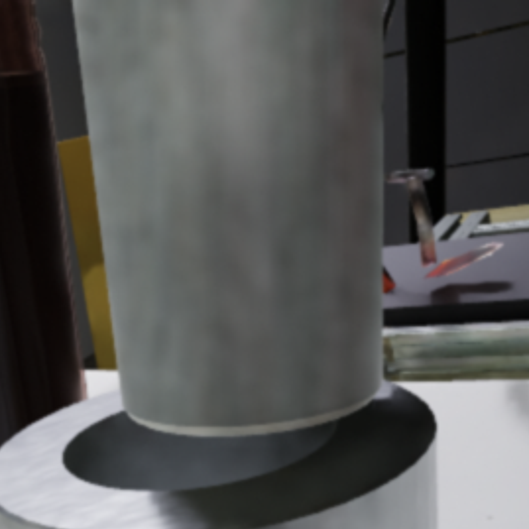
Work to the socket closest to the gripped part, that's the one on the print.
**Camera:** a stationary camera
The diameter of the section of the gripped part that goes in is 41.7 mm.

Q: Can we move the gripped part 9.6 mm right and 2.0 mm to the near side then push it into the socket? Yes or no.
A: No. That move goes the wrong way. Swing the gripped part's tail end 3° to the near side, pivoting on its leading end. Shift the gripped part 9.6 mm left and 2.0 mm to the near side. Then push it straight in.
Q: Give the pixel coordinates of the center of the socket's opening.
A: (194, 433)
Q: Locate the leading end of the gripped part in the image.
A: (248, 401)
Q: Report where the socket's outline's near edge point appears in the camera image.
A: (195, 488)
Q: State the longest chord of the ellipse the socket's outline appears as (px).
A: 277 px
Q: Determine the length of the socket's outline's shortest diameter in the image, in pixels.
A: 94 px
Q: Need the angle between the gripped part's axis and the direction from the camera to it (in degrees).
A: 74°
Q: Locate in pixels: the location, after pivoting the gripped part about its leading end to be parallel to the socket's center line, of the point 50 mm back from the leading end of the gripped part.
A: (213, 71)
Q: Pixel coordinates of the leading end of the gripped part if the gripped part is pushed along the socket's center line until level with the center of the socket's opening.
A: (251, 422)
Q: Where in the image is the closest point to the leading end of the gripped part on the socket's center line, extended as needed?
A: (191, 413)
